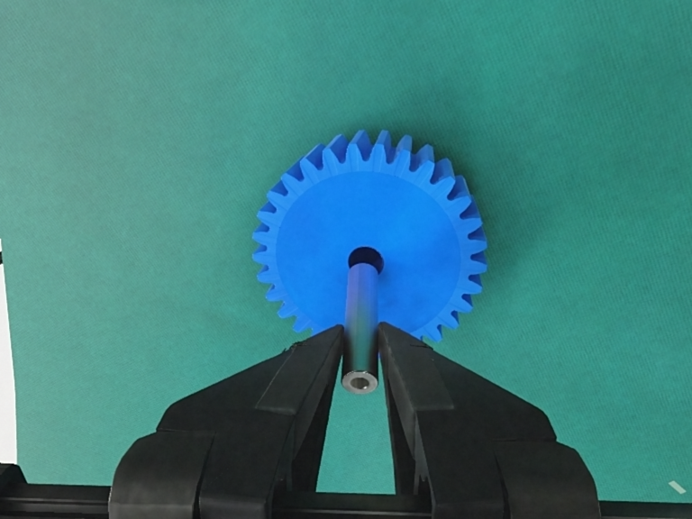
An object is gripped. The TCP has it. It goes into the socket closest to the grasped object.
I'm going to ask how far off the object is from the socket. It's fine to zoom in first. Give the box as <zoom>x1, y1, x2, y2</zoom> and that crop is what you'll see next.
<zoom>280, 230, 420, 370</zoom>
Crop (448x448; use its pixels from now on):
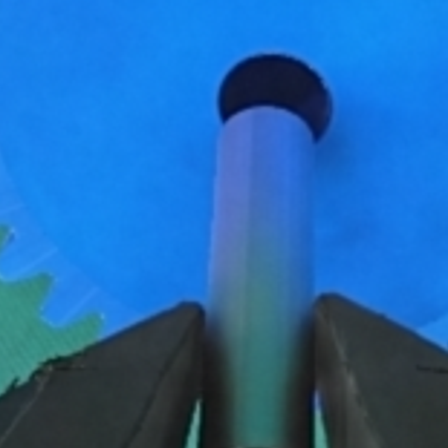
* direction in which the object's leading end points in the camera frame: [0.05, -0.62, 0.78]
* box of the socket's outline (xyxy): [221, 55, 328, 153]
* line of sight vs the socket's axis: 26°
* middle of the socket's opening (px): (274, 105)
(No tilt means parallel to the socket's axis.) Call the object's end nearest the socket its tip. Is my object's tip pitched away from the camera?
No.
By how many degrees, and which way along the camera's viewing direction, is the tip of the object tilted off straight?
13° toward the camera
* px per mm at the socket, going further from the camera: 6.9
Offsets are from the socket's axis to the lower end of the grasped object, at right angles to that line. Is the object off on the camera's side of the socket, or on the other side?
the other side
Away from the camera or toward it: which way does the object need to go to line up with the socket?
toward
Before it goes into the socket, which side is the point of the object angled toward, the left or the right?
It's angled toward the left.
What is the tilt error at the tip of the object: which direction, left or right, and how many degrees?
Left, 8°
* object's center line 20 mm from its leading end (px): (262, 252)
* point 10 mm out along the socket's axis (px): (265, 139)
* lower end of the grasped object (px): (265, 141)
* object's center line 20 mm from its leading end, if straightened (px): (246, 218)
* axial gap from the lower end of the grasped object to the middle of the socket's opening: 5.0 mm
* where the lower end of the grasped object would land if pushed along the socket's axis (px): (270, 124)
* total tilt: 15°
